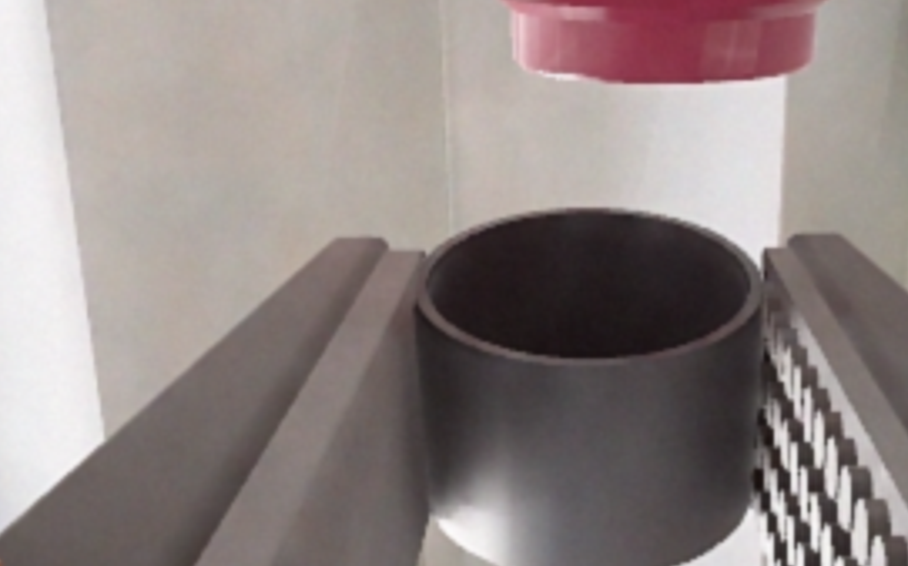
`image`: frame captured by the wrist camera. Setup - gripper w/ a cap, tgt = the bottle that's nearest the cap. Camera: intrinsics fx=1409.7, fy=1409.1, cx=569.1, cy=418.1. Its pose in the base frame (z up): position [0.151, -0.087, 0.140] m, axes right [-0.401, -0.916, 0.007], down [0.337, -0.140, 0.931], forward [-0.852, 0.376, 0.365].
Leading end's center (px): (588,278)
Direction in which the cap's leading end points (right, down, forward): [0.00, -0.85, -0.53]
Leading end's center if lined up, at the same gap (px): (659,254)
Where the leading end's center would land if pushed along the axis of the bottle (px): (588,76)
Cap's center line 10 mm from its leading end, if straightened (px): (588,406)
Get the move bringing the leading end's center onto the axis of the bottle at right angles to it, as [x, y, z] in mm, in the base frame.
[-8.4, -2.4, 0.0]
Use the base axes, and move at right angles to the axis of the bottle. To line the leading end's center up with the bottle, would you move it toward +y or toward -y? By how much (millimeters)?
-y, 2 mm
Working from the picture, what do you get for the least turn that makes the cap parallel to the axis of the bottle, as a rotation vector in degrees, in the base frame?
[5, 10, 0]
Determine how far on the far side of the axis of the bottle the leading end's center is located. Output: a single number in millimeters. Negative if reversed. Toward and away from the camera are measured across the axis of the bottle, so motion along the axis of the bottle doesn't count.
-7
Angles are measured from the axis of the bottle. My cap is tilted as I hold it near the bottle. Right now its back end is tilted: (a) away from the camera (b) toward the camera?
a
